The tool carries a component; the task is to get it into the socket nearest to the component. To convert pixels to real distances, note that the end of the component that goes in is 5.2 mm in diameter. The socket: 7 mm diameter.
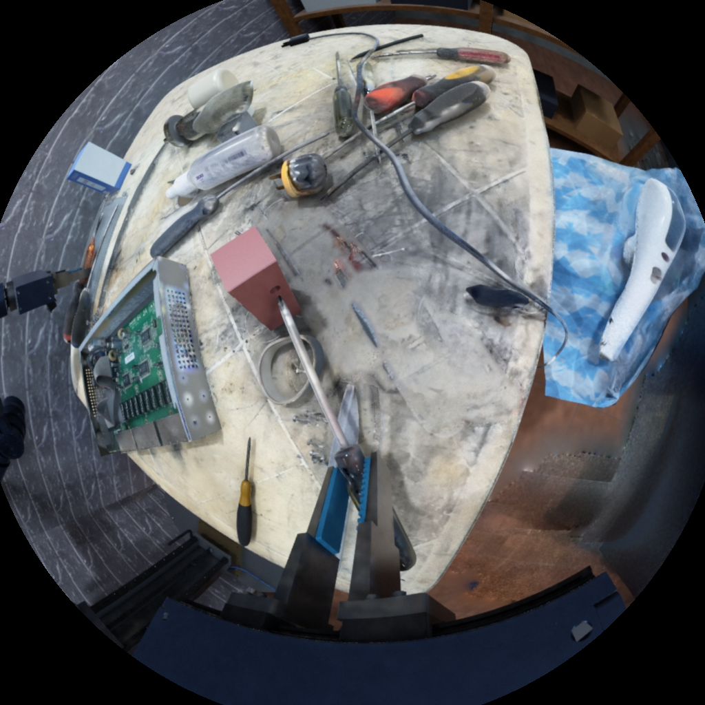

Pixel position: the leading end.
[278, 295]
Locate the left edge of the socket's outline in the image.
[270, 292]
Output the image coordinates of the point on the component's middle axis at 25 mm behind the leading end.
[292, 331]
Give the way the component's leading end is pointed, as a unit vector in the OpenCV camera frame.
[-0.42, -0.89, 0.16]
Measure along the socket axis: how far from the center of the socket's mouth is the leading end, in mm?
1.1 mm
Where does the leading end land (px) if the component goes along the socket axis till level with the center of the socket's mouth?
[277, 294]
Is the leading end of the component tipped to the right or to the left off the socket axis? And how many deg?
9° right
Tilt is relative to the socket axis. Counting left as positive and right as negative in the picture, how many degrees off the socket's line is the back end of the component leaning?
9°
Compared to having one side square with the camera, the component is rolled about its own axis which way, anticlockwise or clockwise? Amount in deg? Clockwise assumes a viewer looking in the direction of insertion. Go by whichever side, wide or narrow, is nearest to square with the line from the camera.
Unclear from this view: somewhere between 25° clockwise and 30° anticlockwise. A closer look or another angle would help.
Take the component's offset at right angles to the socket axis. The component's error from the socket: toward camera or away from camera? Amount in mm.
Away from camera, 7.4 mm.
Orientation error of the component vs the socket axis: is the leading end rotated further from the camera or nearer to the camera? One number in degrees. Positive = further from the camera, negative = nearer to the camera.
1
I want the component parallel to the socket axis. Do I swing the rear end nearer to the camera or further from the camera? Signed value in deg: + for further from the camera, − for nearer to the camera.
1
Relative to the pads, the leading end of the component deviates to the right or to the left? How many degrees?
1° left
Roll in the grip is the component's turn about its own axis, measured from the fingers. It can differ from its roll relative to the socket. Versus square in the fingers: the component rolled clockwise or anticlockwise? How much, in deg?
Unclear from this view: probably between 59° clockwise and 3° clockwise. A closer look or another angle would help.
